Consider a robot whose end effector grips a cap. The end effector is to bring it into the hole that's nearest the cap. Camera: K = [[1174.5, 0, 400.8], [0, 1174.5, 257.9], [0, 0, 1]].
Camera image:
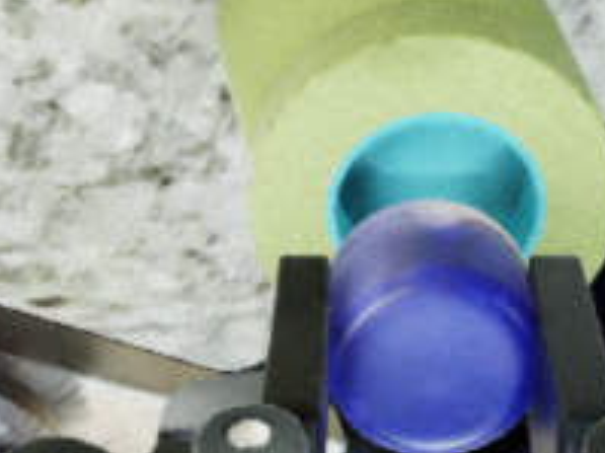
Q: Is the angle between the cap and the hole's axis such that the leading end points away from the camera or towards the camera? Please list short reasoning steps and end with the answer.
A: Leading end at [427, 292]
20 mm back along its center line: [434, 360]
If it were straight, that would be at [436, 373]
The difference has a component of 12.6 px towards the camera
At about 5.82 px/mm, that's 12.6 / 5.82 = 2.2 mm
Its rear end leans asin(2.2 / 20) = 6° that way, so its leading end points away from the camera
So: away
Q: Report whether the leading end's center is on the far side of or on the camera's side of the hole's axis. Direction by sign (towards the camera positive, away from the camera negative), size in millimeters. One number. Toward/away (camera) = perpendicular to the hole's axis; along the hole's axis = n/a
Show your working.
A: Leading end at [427, 292], hole at [436, 212]
Gap along the axis ≈ 29.0 mm
Pushed straight in, it lands at [416, 197]
Its miss has a component of 17.2 px towards the camera
Scale that way ≈ 5.02 px/mm
Offset = 17.2 / 5.02 = 3.4 mm
So: 3.4
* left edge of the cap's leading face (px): [326, 304]
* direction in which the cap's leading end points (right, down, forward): [-0.03, -0.44, 0.90]
